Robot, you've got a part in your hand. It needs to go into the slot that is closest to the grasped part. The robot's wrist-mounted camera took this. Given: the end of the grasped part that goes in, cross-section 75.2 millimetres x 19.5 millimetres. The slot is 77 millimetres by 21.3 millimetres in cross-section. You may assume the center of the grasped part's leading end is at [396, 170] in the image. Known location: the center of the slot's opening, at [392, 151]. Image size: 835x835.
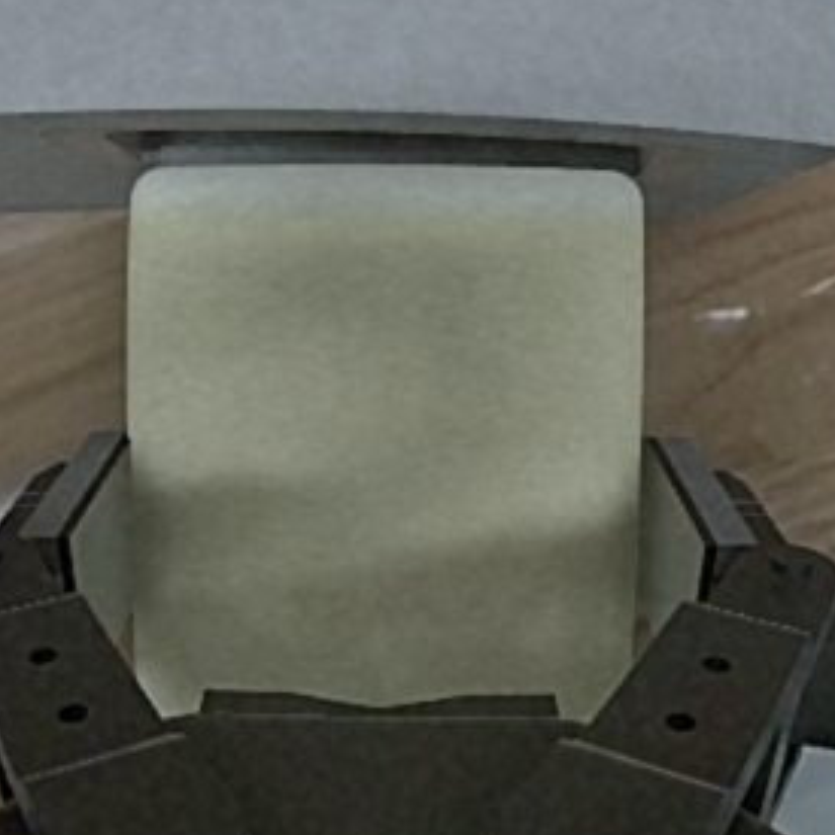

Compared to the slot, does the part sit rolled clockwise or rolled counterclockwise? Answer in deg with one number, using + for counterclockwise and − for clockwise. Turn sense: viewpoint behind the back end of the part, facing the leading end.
+7
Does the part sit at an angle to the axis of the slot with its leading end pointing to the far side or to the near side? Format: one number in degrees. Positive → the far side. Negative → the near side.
-1
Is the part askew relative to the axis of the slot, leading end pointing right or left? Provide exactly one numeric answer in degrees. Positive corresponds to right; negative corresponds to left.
+1
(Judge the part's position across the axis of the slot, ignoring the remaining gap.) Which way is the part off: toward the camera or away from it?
Away from the camera, 7.8 mm.
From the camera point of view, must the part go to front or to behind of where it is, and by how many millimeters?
To front, 7.8 mm
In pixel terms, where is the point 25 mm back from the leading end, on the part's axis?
[394, 341]
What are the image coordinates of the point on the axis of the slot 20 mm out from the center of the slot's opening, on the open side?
[391, 294]
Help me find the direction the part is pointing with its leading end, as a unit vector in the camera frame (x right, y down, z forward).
[0.01, -1.00, -0.06]
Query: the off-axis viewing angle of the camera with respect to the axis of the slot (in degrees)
76°
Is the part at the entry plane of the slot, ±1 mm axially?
yes
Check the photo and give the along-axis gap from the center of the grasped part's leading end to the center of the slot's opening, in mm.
1.0 mm
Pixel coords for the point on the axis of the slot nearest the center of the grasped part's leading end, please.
[391, 158]
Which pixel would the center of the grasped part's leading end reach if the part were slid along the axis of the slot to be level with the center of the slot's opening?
[396, 164]
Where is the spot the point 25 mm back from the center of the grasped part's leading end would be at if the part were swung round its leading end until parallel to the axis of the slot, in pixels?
[396, 341]
